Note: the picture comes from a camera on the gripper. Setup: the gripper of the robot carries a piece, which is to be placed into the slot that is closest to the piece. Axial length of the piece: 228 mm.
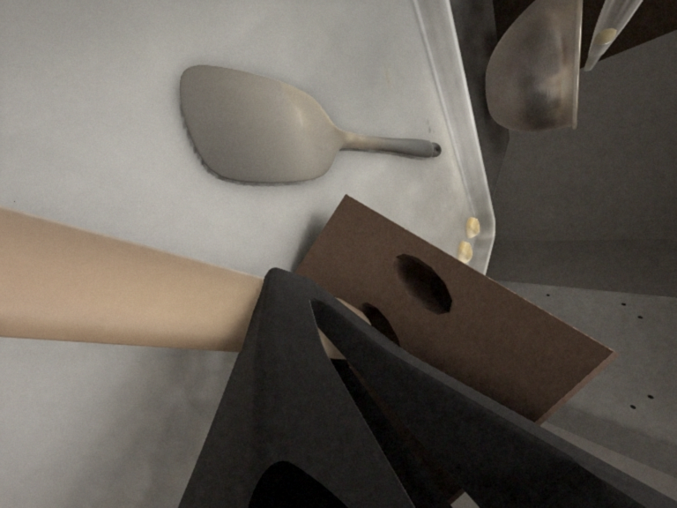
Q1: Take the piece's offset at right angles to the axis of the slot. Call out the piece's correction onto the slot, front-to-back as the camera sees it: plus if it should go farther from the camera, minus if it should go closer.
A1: -1.9 mm

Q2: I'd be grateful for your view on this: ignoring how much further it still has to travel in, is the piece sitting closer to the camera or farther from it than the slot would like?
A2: farther

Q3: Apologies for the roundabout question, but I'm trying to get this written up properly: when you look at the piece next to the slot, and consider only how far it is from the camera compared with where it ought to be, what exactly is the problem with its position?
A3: It's too far from the camera

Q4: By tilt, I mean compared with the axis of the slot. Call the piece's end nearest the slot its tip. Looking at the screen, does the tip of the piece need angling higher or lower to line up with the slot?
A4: Higher

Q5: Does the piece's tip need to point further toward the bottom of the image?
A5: No

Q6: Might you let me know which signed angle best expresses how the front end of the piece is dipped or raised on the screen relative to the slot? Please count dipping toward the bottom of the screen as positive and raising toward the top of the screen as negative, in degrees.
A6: +2°
